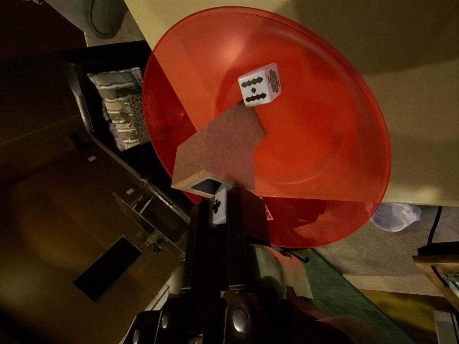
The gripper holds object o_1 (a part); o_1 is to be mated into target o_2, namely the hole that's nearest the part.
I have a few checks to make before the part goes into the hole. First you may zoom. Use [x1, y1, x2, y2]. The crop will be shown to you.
[150, 100, 300, 250]
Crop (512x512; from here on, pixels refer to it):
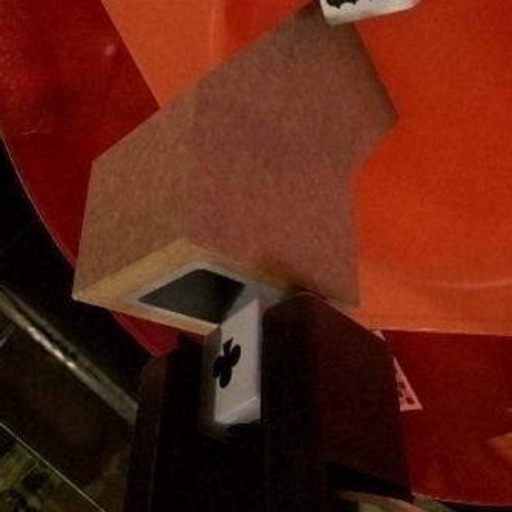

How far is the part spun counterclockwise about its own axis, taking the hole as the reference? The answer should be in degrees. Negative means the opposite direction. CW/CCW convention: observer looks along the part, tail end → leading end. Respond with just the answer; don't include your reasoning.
6

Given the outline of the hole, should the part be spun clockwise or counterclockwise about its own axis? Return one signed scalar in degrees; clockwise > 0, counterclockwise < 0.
6

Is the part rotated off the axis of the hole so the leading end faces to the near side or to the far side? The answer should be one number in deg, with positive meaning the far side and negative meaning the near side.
12

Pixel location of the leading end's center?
(272,331)

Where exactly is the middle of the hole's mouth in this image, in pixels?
(210,299)

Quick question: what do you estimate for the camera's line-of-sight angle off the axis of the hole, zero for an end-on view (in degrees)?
69

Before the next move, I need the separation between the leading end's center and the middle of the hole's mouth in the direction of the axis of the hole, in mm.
4.9
